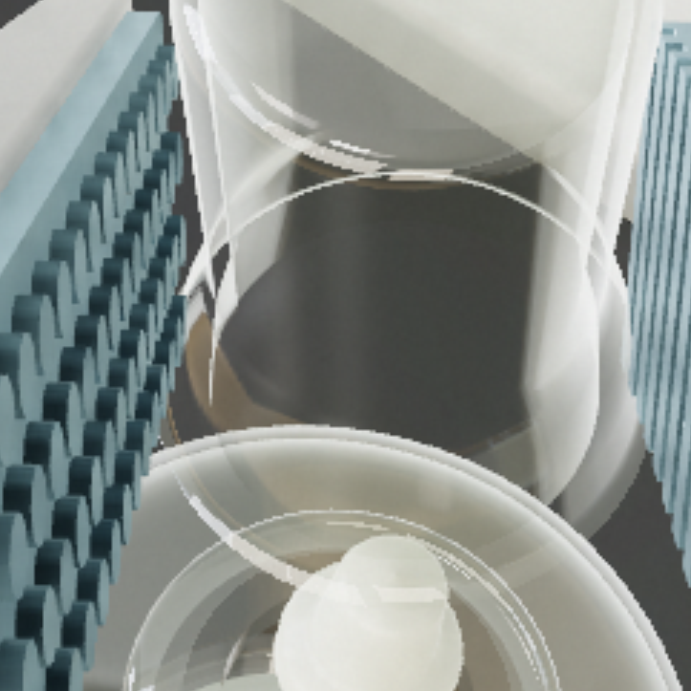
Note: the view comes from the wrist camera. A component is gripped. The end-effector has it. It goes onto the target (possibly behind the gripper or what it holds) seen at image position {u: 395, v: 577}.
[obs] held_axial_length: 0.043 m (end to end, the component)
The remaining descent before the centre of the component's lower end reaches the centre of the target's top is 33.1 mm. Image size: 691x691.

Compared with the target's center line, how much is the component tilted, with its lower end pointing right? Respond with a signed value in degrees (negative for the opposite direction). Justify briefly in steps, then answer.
Lower end at (404, 383)
30 mm back along its center line: (412, 99)
If it were straight, that would be at (488, 103)
The difference has a component of 72.9 px left
At about 18.62 px/mm, that's 72.9 / 18.62 = 3.9 mm
Its rear end leans asin(3.9 / 30) = 7° that way, so its lower end points right
Answer: 7

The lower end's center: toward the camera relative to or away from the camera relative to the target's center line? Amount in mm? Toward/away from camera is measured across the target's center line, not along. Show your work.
Lower end at (404, 383), target at (395, 577)
Gap along the axis ≈ 33.1 mm
Pushed straight on, it lands at (347, 574)
Its miss has a component of 12.5 px toward the camera
Scale that way ≈ 10.43 px/mm
Offset = 12.5 / 10.43 = 1.2 mm
Answer: Toward, 1.2 mm

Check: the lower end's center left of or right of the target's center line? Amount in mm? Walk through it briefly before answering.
Lower end at (404, 383), target at (395, 577)
Gap along the axis ≈ 33.1 mm
Pushed straight on, it lands at (347, 574)
Its miss has a component of 46.3 px left
Scale that way ≈ 11.51 px/mm
Offset = 46.3 / 11.51 = 4.0 mm
Answer: Left, 4.0 mm
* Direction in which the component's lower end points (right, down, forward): [-0.01, 0.37, 0.93]
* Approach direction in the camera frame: [-0.15, 0.37, 0.92]
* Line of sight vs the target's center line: 25°
